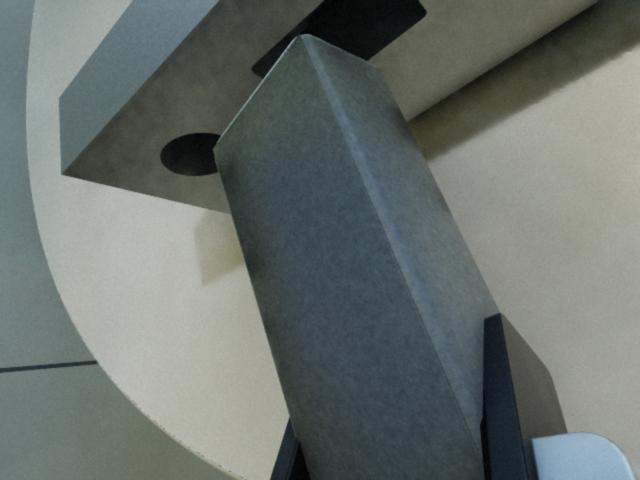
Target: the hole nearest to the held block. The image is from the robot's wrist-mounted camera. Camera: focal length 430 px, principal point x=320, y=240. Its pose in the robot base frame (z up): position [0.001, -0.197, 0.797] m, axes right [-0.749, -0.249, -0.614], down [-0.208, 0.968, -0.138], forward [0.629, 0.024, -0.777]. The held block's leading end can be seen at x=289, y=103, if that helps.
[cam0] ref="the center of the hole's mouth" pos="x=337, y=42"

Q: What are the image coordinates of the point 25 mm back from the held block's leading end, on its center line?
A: x=316, y=171

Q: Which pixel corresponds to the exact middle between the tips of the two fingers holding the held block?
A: x=410, y=375

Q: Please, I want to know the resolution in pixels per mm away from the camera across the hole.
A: 2.4

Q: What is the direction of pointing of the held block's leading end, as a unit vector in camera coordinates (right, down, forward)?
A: [-0.32, -0.88, 0.35]

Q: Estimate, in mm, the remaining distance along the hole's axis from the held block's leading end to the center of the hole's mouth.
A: 16.9 mm

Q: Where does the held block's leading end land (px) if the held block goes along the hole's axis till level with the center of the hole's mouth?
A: x=278, y=60

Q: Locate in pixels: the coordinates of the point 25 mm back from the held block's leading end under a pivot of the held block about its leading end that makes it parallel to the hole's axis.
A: x=308, y=174

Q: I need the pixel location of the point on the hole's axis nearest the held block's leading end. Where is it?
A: x=351, y=84

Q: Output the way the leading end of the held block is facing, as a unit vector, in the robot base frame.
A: [0.64, -0.76, 0.04]

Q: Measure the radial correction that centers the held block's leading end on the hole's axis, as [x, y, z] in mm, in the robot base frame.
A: [-13.5, -9.7, -9.7]

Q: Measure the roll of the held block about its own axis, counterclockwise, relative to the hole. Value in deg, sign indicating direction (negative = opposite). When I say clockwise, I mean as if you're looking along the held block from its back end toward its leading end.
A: +10

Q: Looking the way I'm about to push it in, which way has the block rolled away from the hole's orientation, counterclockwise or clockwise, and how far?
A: Counterclockwise, 10°.

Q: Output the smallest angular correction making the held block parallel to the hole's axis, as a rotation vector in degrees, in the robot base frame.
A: [2, 1, -4]

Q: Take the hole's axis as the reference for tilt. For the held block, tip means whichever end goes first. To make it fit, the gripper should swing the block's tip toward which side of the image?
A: Right

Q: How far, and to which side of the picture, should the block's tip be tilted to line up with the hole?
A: 5° to the right

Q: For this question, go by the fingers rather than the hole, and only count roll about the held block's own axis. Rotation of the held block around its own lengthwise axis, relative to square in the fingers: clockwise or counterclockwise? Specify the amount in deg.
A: 9° counterclockwise
